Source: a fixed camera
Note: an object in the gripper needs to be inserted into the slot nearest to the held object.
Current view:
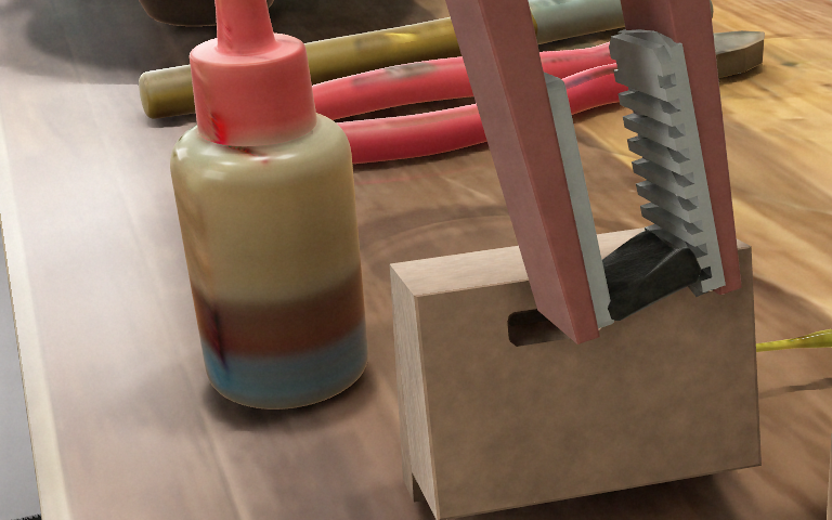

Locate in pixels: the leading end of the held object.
[612, 262]
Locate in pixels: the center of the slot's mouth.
[554, 323]
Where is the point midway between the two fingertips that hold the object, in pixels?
[636, 293]
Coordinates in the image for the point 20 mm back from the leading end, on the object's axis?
[650, 287]
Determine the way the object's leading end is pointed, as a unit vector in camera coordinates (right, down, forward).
[-0.17, -0.20, 0.97]
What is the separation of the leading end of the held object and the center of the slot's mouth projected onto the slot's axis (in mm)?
10.8 mm
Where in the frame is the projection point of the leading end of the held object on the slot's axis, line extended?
[572, 339]
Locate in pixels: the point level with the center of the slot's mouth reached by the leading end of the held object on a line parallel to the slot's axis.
[593, 249]
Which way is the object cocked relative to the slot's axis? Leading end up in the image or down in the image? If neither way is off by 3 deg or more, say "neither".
neither
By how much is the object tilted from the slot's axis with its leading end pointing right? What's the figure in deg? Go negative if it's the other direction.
1
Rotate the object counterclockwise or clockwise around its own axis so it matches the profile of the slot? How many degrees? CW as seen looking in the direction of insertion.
clockwise, 20 deg
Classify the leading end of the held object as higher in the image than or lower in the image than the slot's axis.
higher
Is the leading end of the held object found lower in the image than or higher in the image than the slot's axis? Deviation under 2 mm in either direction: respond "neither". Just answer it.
higher
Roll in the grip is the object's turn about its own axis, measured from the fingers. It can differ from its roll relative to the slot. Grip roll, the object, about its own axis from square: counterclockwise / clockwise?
counterclockwise
